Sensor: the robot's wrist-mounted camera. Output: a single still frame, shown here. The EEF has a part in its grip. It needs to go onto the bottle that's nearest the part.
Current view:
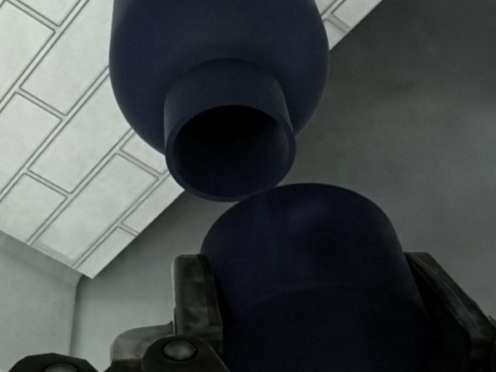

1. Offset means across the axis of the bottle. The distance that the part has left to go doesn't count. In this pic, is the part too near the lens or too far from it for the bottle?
Too near

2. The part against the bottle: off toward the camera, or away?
toward the camera
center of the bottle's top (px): [230, 153]
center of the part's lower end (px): [296, 255]
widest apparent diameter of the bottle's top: 131 px
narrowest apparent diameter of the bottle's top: 102 px
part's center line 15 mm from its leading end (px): [308, 309]
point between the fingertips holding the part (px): [298, 291]
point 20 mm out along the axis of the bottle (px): [236, 200]
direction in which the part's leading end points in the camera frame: [0.01, -0.56, 0.83]
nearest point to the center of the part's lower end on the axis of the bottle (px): [249, 291]
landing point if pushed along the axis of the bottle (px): [267, 120]
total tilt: 1°
